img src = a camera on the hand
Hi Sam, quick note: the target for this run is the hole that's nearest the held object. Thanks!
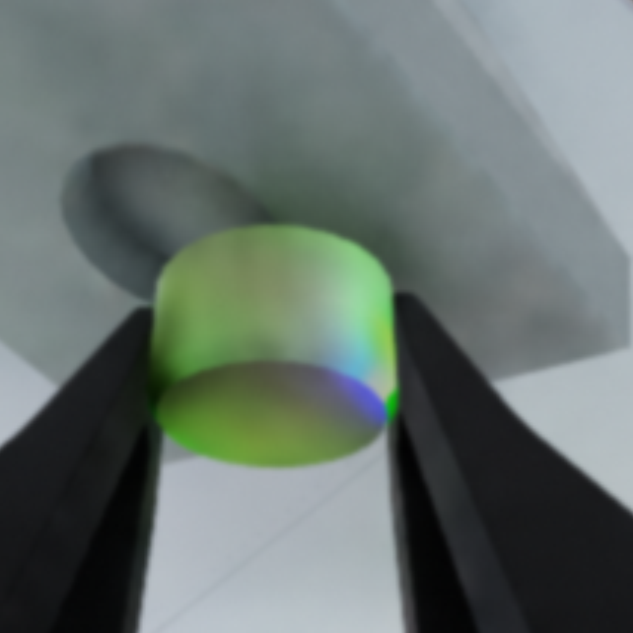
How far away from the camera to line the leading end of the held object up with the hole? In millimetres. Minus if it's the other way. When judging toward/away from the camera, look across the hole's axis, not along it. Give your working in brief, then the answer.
Leading end at x=274, y=298, hole at x=171, y=237
Gap along the axis ≈ 9.5 mm
Pushed straight in, it lands at x=294, y=246
Its miss has a component of 41.4 px closer to the camera
Scale that way ≈ 4.63 px/mm
Offset = 41.4 / 4.63 = 8.9 mm
So: 8.9
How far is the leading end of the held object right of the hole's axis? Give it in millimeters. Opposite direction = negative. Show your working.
Leading end at x=274, y=298, hole at x=171, y=237
Gap along the axis ≈ 9.5 mm
Pushed straight in, it lands at x=294, y=246
Its miss has a component of 116.0 px right
Scale that way ≈ 7.13 px/mm
Offset = 116.0 / 7.13 = 16.3 mm
So: 16.3
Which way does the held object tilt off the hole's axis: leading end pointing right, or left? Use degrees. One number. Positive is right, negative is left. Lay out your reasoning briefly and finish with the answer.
Leading end at x=274, y=298
10 mm back along its center line: x=273, y=366
If it were straight, that would be at x=252, y=359
The difference has a component of 22.6 px right
At about 8.19 px/mm, that's 22.6 / 8.19 = 2.8 mm
Its rear end leans asin(2.8 / 10) = 16° that way, so its leading end points left
So: -16
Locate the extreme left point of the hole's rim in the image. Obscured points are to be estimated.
x=60, y=187
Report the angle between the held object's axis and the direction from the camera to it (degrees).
56
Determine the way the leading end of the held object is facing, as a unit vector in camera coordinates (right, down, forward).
[0.02, -0.76, 0.65]
